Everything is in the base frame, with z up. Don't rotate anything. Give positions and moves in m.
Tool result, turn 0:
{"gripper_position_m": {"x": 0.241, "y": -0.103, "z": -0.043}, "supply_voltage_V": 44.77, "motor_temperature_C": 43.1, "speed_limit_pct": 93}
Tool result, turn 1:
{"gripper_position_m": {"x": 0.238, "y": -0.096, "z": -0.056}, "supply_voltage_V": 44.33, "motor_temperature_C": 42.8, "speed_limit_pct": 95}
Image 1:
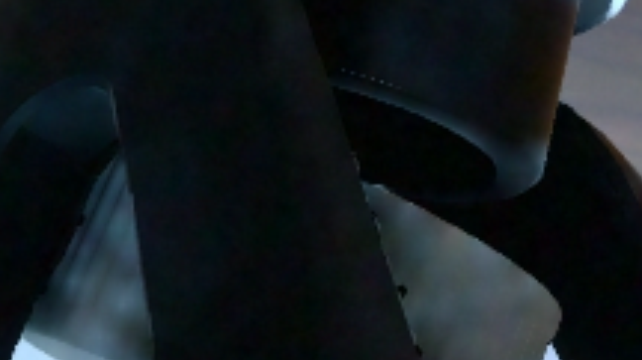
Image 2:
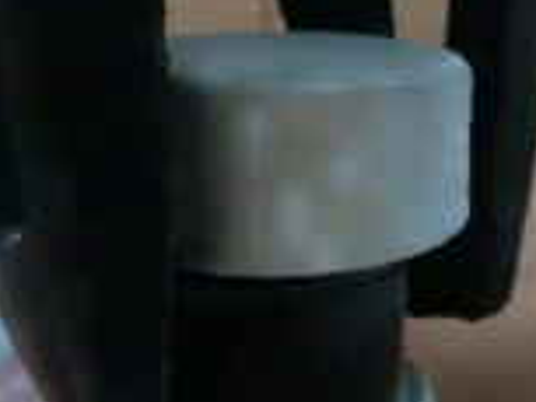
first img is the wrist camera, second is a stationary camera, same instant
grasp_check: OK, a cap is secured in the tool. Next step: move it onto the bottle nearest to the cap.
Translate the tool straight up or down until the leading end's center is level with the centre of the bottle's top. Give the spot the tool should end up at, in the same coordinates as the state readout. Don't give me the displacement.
{"x": 0.238, "y": -0.096, "z": -0.060}

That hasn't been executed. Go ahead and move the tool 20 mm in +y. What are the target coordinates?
{"x": 0.238, "y": -0.076, "z": -0.056}

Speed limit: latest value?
95%
